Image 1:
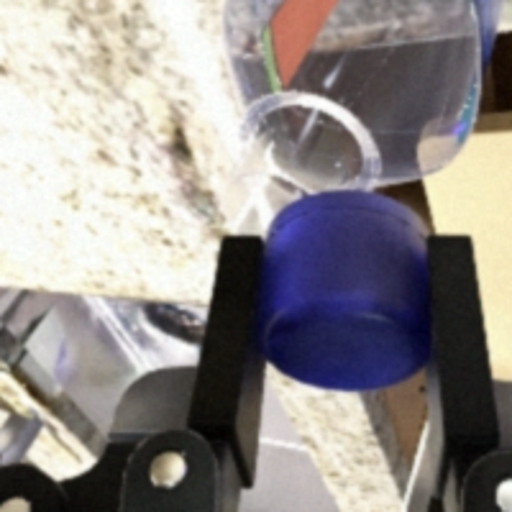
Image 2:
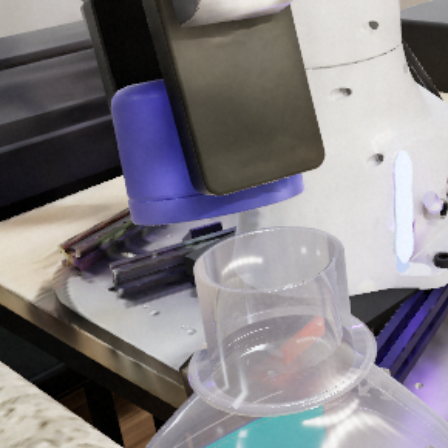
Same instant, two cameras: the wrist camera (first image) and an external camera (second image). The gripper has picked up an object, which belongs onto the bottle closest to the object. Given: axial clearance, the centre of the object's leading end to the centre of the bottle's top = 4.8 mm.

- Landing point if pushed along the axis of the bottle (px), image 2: [224, 229]
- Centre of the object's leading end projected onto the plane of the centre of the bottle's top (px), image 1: [353, 227]
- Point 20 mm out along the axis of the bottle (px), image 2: [254, 145]
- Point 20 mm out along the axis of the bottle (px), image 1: [237, 291]
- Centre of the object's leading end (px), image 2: [220, 205]
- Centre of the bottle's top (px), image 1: [275, 215]
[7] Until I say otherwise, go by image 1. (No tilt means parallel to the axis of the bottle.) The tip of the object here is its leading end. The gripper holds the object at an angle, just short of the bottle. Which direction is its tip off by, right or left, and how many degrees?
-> Left, 15 degrees
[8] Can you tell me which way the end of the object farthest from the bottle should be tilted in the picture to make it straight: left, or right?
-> Left
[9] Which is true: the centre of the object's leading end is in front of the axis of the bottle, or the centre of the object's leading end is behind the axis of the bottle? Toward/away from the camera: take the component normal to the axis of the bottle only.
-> In front
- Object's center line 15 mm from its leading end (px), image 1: [345, 313]
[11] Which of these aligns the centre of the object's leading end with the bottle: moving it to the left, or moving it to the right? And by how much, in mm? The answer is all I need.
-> 14.9 mm left
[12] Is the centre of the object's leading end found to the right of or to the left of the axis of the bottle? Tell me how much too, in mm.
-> 14.9 mm right
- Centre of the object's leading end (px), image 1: [346, 245]
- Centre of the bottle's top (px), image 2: [269, 257]
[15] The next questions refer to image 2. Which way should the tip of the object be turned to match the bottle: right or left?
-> Left
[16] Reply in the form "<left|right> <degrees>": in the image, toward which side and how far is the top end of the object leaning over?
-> left 2
